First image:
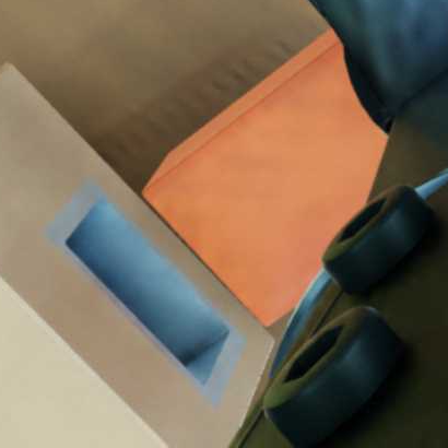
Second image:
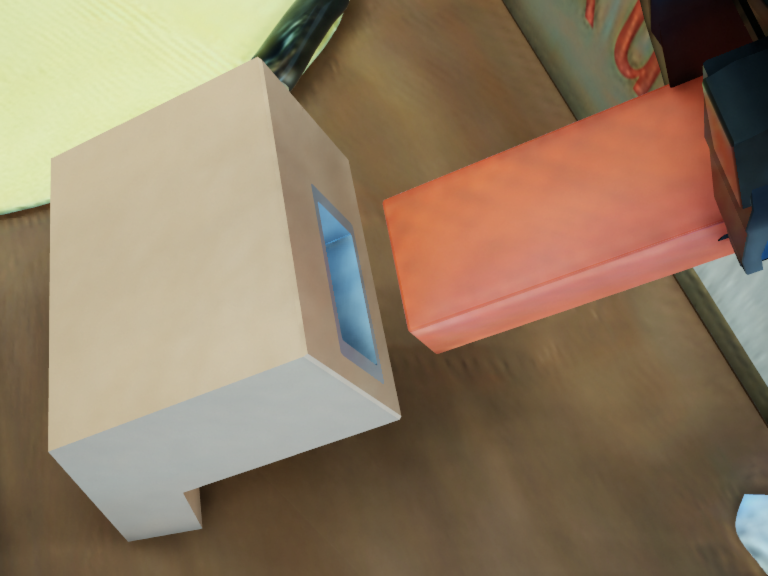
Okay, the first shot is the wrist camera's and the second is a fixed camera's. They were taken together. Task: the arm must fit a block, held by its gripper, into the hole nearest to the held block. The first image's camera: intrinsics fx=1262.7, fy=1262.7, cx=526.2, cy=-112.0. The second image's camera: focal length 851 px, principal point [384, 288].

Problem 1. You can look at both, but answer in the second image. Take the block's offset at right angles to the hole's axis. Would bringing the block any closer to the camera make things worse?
No
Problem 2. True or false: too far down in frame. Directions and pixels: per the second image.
True
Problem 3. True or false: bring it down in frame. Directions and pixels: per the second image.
False
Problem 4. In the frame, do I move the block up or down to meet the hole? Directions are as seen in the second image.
up
